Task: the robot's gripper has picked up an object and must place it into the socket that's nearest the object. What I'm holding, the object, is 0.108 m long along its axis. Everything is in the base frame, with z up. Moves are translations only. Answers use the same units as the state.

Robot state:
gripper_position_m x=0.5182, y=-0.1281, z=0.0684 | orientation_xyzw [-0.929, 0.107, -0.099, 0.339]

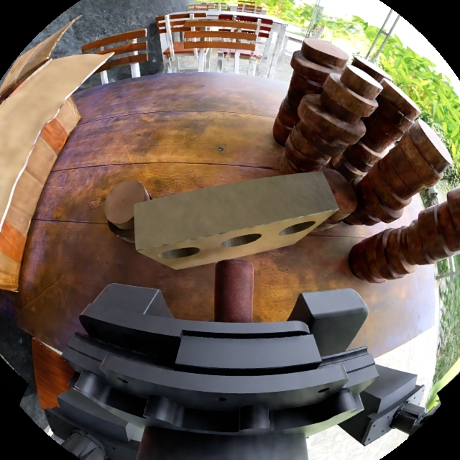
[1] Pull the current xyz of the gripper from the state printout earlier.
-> x=0.5182, y=-0.1281, z=0.0684
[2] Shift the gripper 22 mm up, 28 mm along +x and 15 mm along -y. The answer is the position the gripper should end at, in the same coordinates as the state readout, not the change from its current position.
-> x=0.5462, y=-0.1431, z=0.0904
